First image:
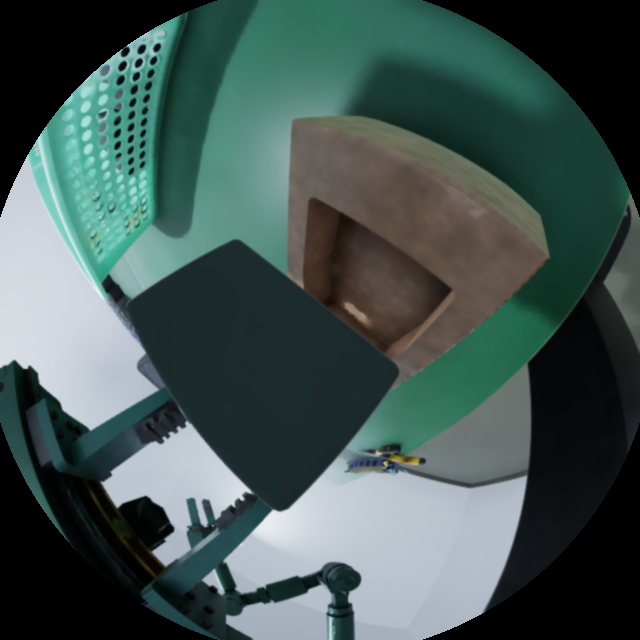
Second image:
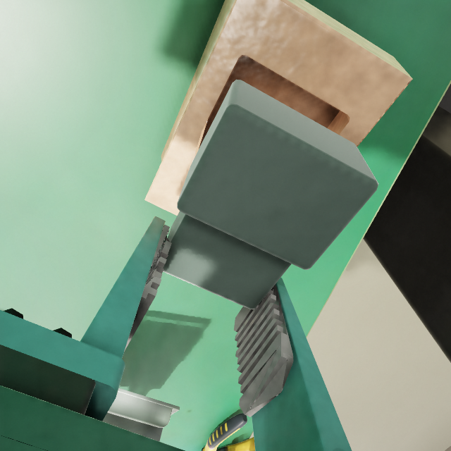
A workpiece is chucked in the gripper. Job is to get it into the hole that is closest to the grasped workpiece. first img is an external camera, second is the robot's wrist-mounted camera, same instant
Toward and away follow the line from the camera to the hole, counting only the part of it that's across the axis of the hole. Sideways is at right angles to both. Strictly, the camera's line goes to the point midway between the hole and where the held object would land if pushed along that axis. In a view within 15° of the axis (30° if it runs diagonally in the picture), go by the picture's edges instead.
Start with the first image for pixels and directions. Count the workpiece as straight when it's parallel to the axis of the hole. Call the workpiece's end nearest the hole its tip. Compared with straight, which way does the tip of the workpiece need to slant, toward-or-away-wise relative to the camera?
Toward the camera
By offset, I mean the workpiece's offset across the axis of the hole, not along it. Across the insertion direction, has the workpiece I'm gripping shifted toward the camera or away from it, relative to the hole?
It has shifted toward the camera.
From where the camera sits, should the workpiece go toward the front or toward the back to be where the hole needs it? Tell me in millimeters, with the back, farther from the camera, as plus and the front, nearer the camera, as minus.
+1 mm
